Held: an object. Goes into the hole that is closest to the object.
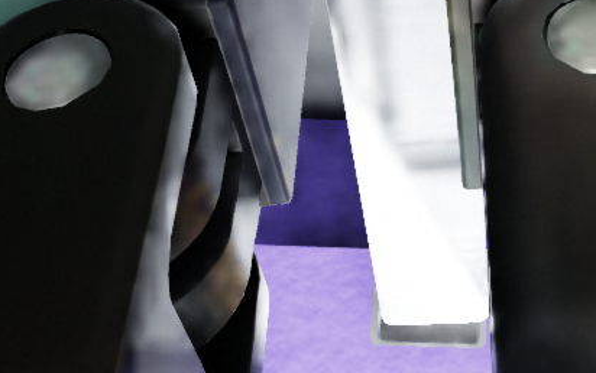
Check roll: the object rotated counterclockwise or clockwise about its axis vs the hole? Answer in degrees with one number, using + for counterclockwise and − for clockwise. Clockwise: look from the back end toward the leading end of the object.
5
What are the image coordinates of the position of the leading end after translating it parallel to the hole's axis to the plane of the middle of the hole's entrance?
(436, 327)
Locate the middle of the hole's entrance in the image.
(429, 315)
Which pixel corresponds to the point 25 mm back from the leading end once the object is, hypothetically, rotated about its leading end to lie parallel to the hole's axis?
(440, 259)
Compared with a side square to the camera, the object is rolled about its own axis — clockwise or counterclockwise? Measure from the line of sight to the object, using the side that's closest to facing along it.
clockwise
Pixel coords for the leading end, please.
(437, 303)
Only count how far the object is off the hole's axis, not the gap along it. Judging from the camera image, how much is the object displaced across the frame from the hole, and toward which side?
1.2 mm toward the right
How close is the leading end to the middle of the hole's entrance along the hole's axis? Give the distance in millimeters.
Hard to tell from nearly end-on: roughly 13 to 32 mm. A side view would help.
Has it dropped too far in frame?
Yes
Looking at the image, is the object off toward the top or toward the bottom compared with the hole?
It's off toward the bottom of the image.
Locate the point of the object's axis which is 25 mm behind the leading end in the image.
(427, 208)
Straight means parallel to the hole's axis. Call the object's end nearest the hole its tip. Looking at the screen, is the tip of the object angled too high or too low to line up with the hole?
Too low
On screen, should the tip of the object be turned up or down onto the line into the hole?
up
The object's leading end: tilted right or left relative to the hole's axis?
right
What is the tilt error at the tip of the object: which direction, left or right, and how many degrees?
Right, 4°
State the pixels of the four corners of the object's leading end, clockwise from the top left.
(387, 284), (486, 276), (489, 323), (387, 331)
